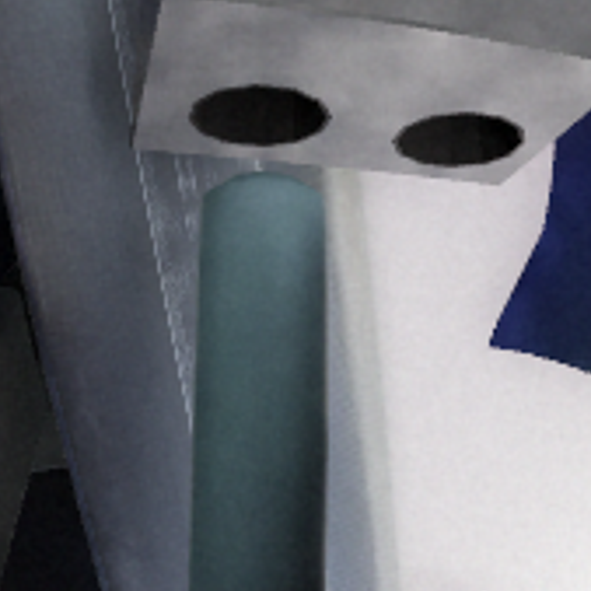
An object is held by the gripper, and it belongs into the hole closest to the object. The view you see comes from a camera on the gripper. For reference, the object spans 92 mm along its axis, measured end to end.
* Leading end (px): (264, 186)
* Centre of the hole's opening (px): (259, 117)
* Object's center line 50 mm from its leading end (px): (255, 549)
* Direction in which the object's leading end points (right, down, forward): [0.02, -0.97, 0.23]
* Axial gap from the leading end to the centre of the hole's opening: 13.2 mm
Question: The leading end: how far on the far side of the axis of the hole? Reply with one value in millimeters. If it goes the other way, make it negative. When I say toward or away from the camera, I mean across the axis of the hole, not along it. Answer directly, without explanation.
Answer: -4.8
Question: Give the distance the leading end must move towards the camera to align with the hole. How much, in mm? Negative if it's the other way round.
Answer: -4.8
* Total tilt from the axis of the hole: 1°
